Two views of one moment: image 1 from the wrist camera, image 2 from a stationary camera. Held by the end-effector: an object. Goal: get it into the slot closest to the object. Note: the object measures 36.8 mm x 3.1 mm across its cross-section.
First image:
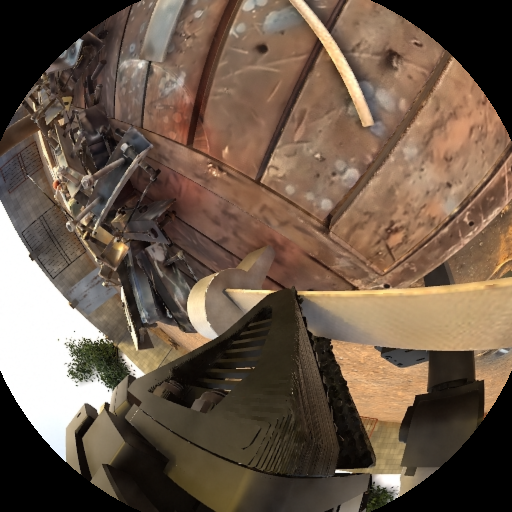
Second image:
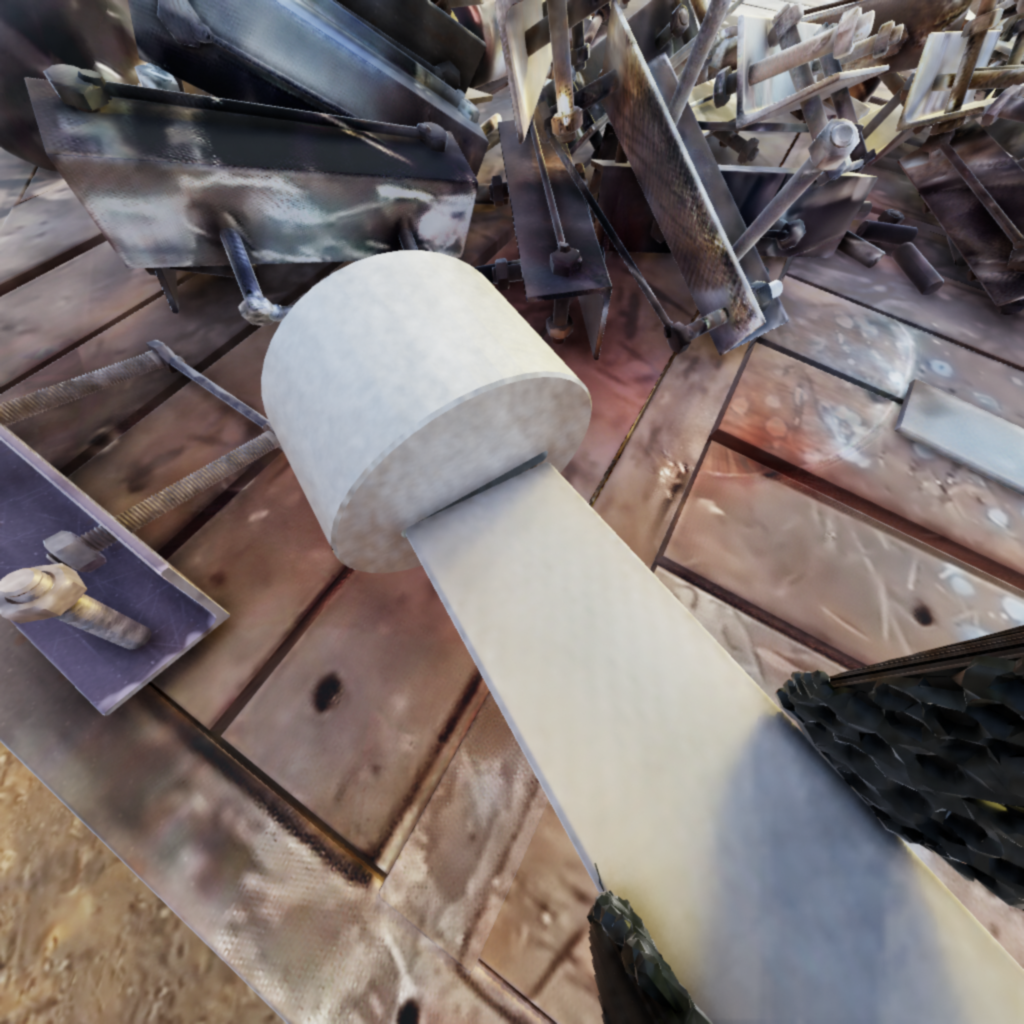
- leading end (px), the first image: [239, 305]
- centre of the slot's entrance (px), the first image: [238, 305]
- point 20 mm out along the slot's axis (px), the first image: [254, 303]
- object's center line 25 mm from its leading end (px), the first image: [257, 308]
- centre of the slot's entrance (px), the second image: [479, 492]
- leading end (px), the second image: [481, 495]
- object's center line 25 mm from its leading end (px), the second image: [547, 584]
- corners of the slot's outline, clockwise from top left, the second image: [399, 532], [548, 448], [546, 459], [404, 539]
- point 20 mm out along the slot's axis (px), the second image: [529, 565]
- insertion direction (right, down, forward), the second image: [-0.55, -0.78, 0.30]
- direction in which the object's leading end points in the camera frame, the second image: [-0.54, -0.69, 0.48]
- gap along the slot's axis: 1 mm
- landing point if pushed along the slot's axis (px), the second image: [479, 491]
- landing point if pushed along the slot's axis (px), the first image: [238, 305]
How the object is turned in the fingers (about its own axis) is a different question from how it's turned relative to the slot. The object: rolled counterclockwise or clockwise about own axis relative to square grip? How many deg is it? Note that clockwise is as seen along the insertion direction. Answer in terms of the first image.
1 deg counterclockwise
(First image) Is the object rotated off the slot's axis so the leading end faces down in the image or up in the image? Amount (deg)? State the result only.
9 deg up
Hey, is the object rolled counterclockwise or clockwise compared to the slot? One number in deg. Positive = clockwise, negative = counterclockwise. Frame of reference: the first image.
5
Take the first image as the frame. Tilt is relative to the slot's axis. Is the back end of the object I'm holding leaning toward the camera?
Yes.
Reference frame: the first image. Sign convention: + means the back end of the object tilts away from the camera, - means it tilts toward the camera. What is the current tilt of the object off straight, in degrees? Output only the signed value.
-7
